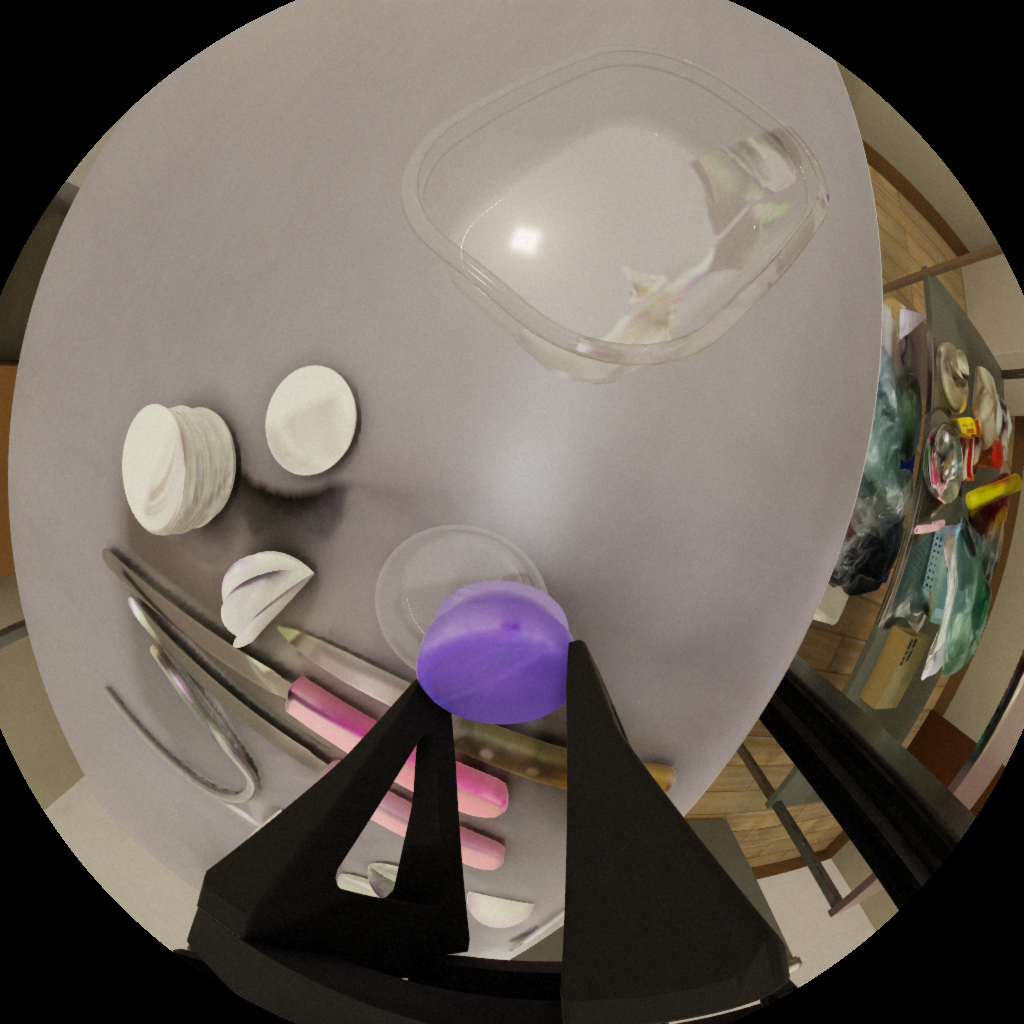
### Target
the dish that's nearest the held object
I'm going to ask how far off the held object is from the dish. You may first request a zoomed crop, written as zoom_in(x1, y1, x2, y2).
zoom_in(340, 400, 730, 790)
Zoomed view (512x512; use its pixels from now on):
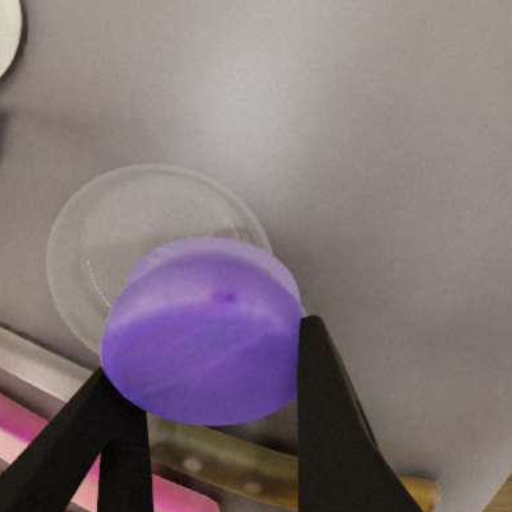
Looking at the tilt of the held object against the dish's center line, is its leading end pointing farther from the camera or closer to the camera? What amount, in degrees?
18° closer
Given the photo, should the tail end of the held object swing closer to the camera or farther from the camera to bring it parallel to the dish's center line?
closer
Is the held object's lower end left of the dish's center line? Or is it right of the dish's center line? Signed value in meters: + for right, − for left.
+0.0135
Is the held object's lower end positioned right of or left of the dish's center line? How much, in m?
0.0135 m right
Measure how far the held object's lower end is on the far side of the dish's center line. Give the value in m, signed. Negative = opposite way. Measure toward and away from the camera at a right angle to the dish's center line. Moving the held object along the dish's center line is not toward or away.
-0.0072
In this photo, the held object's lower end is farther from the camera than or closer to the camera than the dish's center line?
closer
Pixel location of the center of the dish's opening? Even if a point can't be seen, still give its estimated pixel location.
(157, 279)
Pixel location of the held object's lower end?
(211, 305)
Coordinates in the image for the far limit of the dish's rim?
(135, 367)
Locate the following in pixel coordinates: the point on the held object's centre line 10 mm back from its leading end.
(207, 340)
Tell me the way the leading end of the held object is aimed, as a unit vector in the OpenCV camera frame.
[0.04, -0.46, 0.89]
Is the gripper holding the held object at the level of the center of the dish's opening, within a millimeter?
no
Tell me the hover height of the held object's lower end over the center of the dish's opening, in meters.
0.0203
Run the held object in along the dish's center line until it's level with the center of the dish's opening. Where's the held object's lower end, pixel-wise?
(216, 269)
